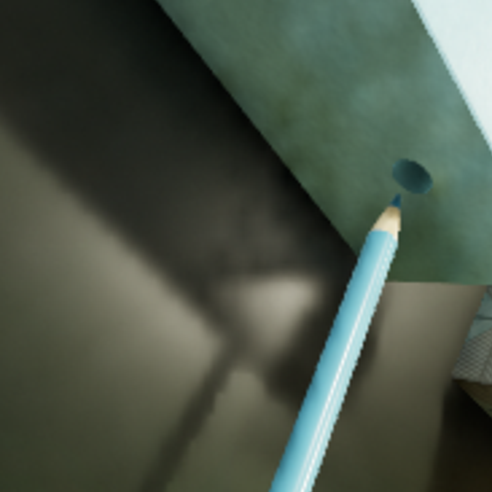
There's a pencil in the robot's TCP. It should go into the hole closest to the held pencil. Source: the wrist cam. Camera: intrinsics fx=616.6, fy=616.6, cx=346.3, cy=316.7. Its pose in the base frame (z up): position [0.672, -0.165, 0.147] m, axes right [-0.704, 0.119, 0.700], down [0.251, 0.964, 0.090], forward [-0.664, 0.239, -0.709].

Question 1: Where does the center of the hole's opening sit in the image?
(411, 177)
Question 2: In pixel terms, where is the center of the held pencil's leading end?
(399, 194)
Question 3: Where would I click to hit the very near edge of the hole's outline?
(419, 164)
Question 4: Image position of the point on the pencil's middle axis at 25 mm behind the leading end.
(368, 277)
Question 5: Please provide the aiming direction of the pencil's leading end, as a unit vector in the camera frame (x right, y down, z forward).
[0.30, -0.81, 0.50]
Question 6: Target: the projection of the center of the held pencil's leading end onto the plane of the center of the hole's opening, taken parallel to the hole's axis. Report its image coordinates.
(410, 177)
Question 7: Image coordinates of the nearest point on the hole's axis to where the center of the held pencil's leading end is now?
(400, 194)
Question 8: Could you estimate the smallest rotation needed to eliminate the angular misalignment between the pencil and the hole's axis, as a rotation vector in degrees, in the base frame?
[-7, 10, -3]
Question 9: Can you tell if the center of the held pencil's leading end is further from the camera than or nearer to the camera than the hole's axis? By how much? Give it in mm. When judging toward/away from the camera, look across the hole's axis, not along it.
0 mm
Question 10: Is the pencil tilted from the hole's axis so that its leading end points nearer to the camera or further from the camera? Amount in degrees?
Further, 8°
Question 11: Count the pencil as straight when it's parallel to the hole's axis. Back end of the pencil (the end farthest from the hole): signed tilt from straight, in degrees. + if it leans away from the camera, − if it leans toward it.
-8°
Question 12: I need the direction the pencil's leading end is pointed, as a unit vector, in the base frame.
[-0.75, -0.63, -0.21]
